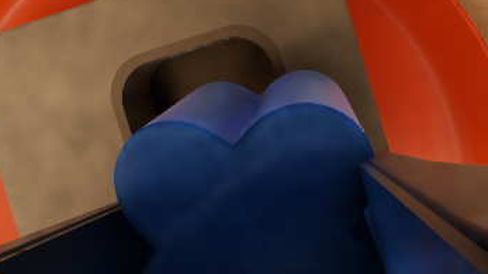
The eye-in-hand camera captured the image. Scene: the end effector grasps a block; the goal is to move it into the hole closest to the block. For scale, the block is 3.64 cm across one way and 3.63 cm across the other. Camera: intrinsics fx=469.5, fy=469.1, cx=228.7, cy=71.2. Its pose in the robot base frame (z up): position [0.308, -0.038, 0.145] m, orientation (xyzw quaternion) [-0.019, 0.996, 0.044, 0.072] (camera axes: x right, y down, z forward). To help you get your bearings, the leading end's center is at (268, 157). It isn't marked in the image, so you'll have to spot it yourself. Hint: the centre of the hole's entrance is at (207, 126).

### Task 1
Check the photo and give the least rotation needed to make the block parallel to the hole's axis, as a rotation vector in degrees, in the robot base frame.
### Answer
[2, 0, 0]
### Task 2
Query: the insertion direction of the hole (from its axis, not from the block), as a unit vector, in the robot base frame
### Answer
[0.00, 0.00, -1.00]
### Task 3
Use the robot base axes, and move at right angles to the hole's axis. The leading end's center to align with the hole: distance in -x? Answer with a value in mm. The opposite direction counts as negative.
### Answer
-14.6
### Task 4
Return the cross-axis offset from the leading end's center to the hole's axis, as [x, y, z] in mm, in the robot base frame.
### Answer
[14.6, -4.9, 0.0]
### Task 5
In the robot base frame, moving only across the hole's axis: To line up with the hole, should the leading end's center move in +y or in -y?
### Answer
-y
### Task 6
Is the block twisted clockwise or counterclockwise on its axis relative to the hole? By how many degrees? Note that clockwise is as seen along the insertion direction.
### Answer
Clockwise, 9°
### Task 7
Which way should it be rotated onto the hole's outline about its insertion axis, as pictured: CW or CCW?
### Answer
CCW
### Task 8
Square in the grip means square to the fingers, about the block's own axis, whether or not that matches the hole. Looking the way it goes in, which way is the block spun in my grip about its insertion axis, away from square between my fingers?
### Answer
Clockwise
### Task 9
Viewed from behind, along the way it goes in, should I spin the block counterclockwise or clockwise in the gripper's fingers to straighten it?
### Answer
counterclockwise
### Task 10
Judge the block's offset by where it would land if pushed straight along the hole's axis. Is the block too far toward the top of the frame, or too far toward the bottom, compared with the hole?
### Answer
Too far toward the bottom
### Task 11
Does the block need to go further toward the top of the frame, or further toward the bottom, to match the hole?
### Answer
Further toward the top
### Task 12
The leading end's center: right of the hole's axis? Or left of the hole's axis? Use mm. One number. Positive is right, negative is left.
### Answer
14.4
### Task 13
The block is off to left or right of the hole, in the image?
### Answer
Right
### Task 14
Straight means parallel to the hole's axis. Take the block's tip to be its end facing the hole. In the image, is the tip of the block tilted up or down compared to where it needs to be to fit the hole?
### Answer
up
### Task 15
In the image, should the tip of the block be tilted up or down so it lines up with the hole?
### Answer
down
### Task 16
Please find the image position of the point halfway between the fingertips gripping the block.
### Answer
(255, 187)
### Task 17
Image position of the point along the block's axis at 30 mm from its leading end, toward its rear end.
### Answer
(254, 213)
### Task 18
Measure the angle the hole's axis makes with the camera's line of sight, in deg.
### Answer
16°
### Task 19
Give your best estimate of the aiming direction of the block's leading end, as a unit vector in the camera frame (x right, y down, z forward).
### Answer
[0.15, -0.11, 0.98]
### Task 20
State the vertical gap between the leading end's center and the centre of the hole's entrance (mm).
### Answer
5.4 mm
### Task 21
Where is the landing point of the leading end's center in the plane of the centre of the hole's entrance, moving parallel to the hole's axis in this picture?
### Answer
(269, 150)
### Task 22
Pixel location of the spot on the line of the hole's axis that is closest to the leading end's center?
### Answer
(203, 131)
